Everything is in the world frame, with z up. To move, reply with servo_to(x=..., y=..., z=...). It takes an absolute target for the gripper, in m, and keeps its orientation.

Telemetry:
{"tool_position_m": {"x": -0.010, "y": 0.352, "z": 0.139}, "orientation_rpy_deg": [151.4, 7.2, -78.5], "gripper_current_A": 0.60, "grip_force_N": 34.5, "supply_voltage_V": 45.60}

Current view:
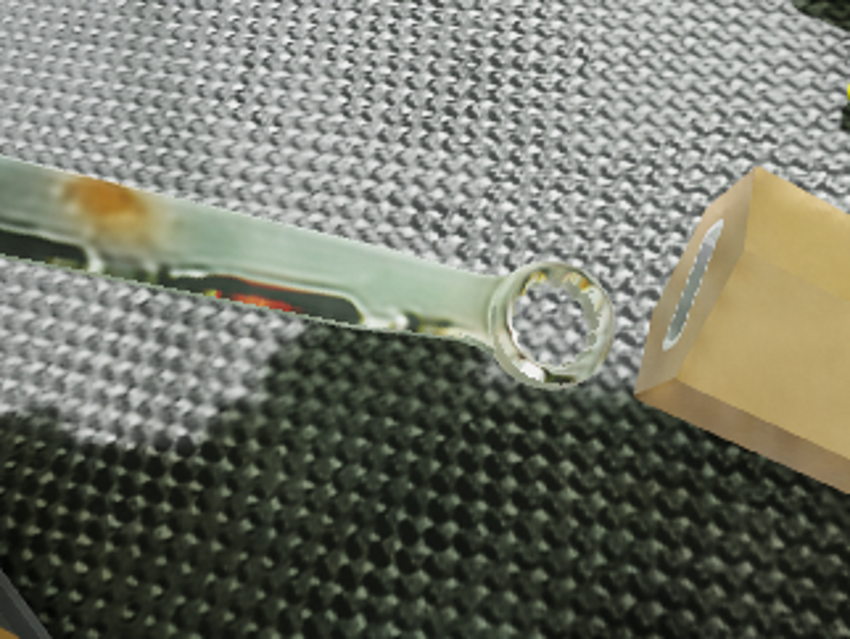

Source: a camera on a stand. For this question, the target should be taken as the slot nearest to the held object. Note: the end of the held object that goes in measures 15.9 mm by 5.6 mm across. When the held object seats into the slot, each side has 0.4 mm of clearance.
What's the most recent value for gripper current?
0.60 A
